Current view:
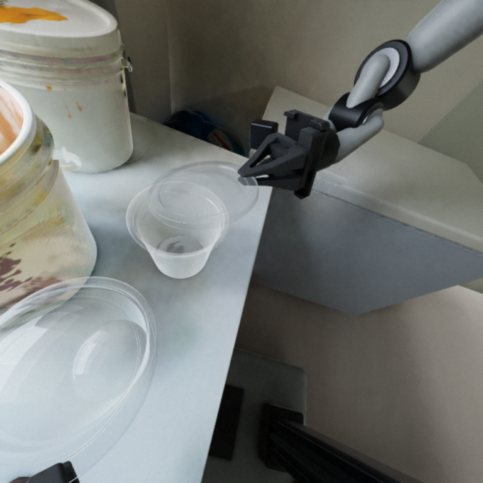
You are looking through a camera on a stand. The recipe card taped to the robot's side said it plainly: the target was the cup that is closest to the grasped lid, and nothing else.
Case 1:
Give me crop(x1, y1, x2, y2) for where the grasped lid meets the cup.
crop(50, 40, 330, 320)
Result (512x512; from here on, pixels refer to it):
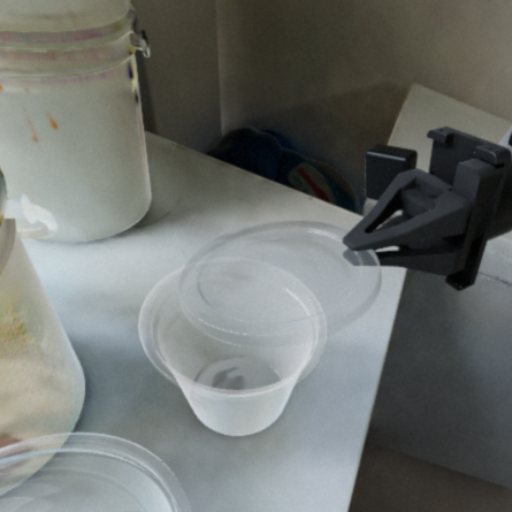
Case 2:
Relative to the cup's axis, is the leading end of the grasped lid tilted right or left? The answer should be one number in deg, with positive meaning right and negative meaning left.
+14
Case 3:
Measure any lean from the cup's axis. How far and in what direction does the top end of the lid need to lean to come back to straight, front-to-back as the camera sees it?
10° toward the camera
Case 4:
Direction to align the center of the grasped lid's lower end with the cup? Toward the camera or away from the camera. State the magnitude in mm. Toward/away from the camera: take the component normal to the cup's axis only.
toward, 12.7 mm
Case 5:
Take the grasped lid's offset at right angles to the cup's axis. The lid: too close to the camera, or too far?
Too far
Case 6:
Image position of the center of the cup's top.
[239, 318]
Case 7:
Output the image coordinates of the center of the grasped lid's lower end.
[283, 277]
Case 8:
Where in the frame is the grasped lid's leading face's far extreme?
[286, 228]
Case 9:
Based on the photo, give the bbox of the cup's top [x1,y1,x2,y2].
[138, 256, 326, 398]
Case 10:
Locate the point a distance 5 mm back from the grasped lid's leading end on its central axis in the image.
[281, 270]
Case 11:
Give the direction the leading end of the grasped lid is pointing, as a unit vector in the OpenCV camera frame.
[0.01, 0.66, 0.75]
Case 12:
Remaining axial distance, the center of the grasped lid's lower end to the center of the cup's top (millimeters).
29.6 mm
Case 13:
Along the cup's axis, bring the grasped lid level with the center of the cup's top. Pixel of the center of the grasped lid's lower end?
[279, 308]
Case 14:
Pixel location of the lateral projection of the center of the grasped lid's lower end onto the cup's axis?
[239, 287]
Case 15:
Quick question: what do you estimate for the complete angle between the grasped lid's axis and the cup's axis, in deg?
17°
